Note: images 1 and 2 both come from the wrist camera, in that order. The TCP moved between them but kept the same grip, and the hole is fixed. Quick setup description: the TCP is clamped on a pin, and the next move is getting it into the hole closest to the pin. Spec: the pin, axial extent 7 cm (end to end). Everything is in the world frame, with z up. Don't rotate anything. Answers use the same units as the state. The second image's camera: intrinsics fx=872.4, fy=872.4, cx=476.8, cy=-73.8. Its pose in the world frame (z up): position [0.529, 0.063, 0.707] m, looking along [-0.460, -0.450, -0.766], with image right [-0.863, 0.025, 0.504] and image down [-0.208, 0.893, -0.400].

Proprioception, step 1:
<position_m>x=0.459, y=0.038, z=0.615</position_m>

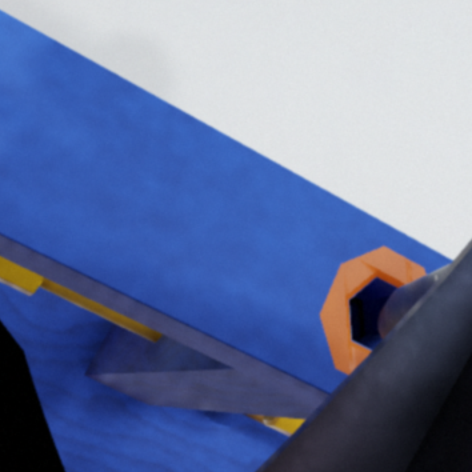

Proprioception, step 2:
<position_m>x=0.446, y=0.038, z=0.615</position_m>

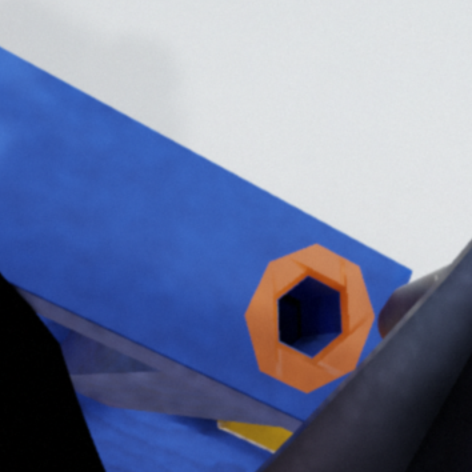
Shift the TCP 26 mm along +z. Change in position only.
x=0.000, y=0.000, z=0.026
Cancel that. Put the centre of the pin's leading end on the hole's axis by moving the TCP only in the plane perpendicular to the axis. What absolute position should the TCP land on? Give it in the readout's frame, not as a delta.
x=0.455, y=0.036, z=0.615
